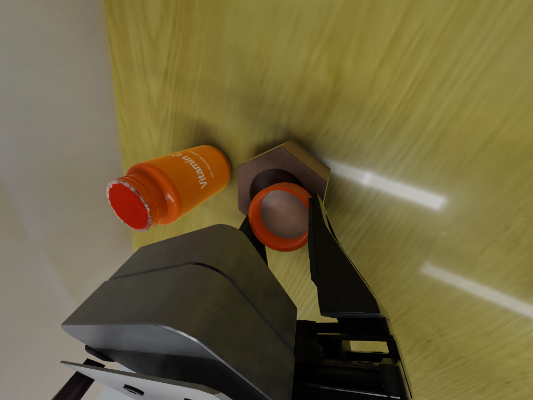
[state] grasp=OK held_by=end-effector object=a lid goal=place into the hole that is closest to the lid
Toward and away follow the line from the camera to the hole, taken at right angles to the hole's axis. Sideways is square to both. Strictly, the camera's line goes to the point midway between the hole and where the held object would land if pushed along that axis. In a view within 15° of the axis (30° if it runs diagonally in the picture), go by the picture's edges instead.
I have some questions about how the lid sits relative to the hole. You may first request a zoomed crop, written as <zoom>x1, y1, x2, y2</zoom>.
<zoom>210, 140, 370, 300</zoom>
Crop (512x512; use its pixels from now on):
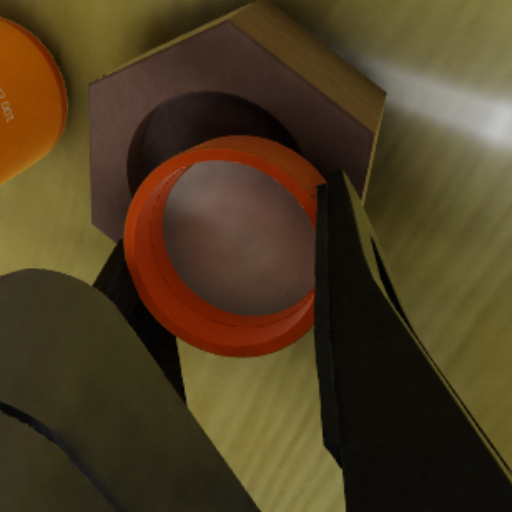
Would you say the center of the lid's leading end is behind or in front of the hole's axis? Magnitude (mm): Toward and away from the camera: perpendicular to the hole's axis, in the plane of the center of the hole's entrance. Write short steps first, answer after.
Leading end at [244, 232], hole at [214, 185]
Gap along the axis ≈ 6.8 mm
Pushed straight in, it lands at [252, 219]
Its miss has a component of 7.6 px away from the viewer
Scale that way ≈ 3.27 px/mm
Offset = 7.6 / 3.27 = 2.3 mm
So: 2.3 mm behind
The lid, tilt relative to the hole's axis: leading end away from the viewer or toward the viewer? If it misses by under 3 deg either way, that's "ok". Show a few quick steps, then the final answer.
If it were straight, the lid would be seen about 33° from end-on
It's seen about 24° from end-on
Its back end leans 33 - 24 = 9° toward the viewer, so its leading end points away from the viewer
So: away
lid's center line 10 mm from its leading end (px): [233, 244]
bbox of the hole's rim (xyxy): [126, 91, 311, 269]
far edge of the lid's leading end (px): [195, 300]
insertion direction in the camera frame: [0.36, -0.41, 0.84]
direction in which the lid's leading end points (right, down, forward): [0.37, -0.24, 0.90]
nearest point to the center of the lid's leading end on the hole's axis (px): [205, 196]
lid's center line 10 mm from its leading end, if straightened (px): [233, 251]
